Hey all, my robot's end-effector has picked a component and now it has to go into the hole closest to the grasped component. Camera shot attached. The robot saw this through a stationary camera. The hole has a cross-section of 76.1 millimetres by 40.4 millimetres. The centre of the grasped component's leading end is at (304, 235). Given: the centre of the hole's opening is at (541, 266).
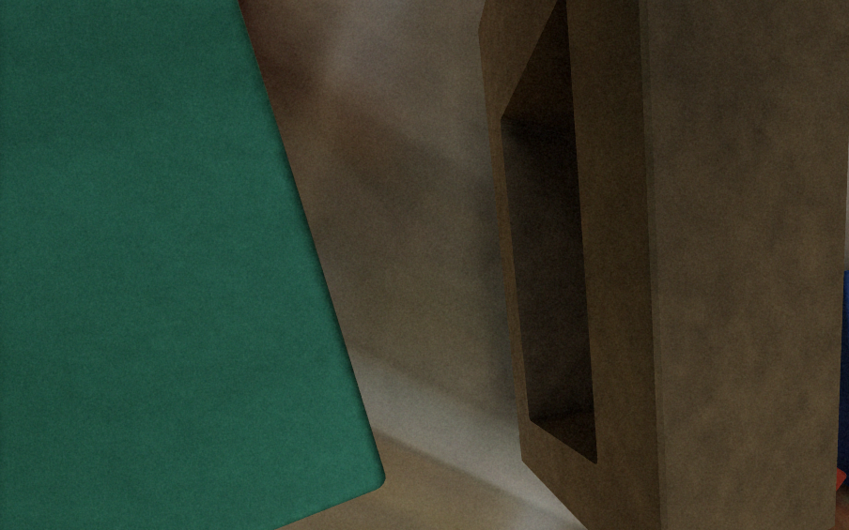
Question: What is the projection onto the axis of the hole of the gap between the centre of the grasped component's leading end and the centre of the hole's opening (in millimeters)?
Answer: 39.2

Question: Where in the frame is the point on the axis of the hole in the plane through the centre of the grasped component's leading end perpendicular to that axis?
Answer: (312, 264)

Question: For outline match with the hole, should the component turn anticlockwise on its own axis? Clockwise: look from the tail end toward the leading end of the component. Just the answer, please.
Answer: No

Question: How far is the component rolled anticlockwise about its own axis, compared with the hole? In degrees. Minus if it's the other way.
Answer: 3

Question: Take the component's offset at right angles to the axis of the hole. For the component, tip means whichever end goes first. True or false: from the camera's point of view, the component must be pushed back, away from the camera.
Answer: True

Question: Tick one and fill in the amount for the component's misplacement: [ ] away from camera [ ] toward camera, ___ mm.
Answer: Toward camera, 1.1 mm

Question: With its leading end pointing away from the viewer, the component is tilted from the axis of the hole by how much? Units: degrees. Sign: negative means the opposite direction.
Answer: 11

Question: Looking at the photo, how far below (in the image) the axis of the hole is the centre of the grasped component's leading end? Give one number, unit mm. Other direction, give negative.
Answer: -4.3

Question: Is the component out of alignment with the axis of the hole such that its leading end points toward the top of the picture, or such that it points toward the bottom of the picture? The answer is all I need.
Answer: Up

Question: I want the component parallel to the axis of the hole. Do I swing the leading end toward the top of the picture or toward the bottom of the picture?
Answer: Down

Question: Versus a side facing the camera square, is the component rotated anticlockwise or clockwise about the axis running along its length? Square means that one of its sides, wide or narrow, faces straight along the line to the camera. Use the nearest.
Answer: Anticlockwise
